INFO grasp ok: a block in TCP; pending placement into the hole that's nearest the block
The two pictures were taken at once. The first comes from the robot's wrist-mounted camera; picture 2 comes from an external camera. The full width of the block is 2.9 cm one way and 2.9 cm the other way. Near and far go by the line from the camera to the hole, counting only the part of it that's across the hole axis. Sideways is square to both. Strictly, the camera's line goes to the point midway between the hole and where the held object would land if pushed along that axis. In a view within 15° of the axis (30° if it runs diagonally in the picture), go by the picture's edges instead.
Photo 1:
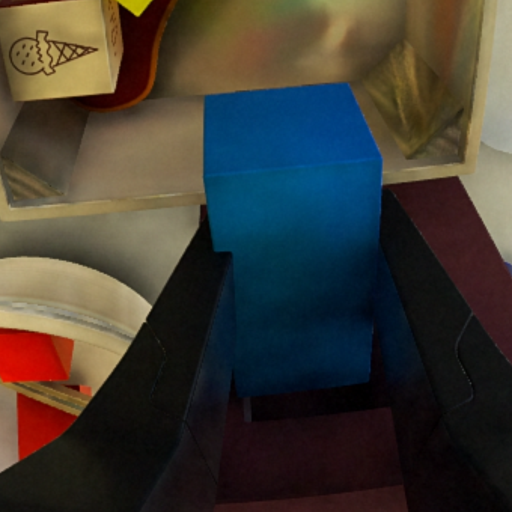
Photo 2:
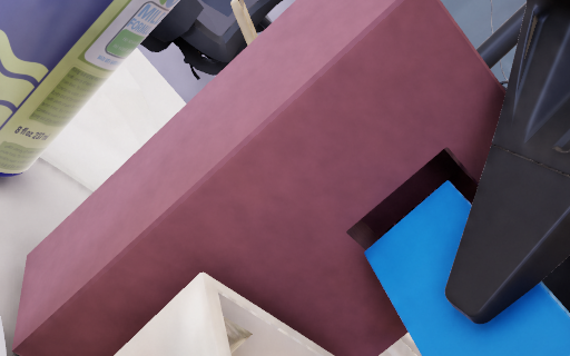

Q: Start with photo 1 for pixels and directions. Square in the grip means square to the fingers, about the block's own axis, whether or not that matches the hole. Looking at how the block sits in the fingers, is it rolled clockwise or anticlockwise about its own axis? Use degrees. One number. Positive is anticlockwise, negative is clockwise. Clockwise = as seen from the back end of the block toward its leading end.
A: 6
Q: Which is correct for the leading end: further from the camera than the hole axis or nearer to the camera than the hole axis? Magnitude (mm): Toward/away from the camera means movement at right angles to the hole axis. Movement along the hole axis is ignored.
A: 2.2 mm further
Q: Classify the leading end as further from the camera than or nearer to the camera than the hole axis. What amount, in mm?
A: 2.2 mm further
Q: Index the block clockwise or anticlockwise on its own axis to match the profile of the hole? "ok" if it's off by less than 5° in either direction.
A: ok
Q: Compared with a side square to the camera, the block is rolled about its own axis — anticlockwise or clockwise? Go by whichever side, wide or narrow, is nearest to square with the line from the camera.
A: Anticlockwise
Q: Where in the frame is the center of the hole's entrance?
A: [313, 356]
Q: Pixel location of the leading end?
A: [295, 343]
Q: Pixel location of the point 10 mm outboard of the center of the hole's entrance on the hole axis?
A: [313, 328]
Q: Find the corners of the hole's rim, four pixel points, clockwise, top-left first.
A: [239, 311], [371, 298], [399, 405], [244, 422]
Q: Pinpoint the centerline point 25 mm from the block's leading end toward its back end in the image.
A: [291, 265]
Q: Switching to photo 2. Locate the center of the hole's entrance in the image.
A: [429, 225]
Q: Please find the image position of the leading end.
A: [434, 244]
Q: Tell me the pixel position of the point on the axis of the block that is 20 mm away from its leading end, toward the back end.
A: [468, 291]
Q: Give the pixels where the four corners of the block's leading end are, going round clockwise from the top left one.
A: [362, 252], [447, 178], [502, 237], [422, 302]
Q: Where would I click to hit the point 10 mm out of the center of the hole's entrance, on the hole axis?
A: [446, 247]
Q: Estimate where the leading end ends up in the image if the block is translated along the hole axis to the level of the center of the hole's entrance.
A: [430, 238]
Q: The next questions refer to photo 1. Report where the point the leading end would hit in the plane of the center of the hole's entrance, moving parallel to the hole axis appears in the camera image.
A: [296, 350]
